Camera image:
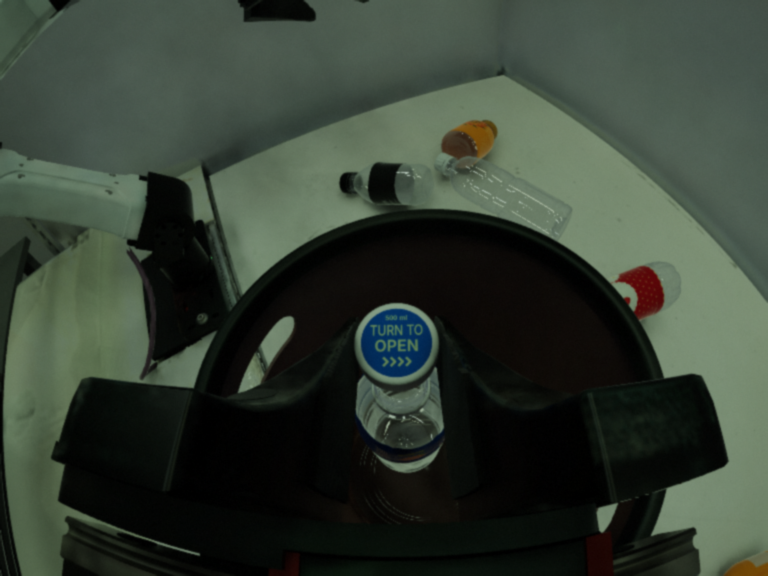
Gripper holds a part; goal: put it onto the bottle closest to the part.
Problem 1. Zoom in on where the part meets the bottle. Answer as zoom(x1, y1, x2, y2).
zoom(300, 260, 470, 430)
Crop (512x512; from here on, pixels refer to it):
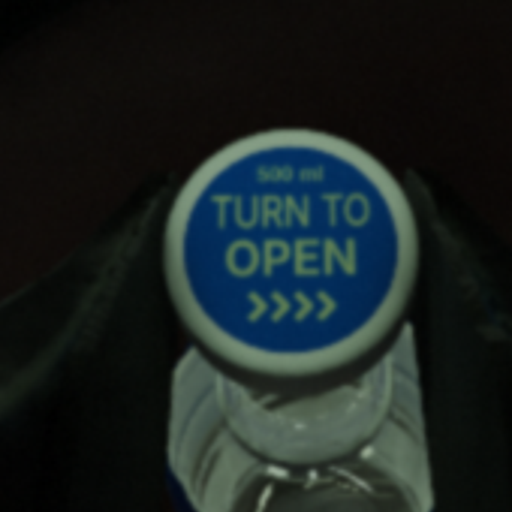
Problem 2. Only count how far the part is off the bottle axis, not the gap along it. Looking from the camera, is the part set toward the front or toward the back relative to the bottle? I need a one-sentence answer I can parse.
It is set toward the front.
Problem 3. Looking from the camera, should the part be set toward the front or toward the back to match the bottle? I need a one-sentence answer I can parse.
It should be set toward the back.
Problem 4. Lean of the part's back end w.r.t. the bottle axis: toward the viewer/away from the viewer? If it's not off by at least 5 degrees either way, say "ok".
Toward
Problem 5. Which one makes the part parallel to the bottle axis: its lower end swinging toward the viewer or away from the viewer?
Toward
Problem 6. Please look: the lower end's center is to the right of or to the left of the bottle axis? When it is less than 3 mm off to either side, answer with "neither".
neither
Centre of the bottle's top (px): (301, 351)
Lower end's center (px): (293, 276)
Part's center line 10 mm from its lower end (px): (291, 257)
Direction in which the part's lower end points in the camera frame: [0.06, 0.39, 0.92]
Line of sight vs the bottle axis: 19 degrees
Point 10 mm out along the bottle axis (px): (298, 330)
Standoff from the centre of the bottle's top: 36 mm
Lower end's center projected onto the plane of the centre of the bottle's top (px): (304, 365)
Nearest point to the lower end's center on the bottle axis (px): (289, 260)
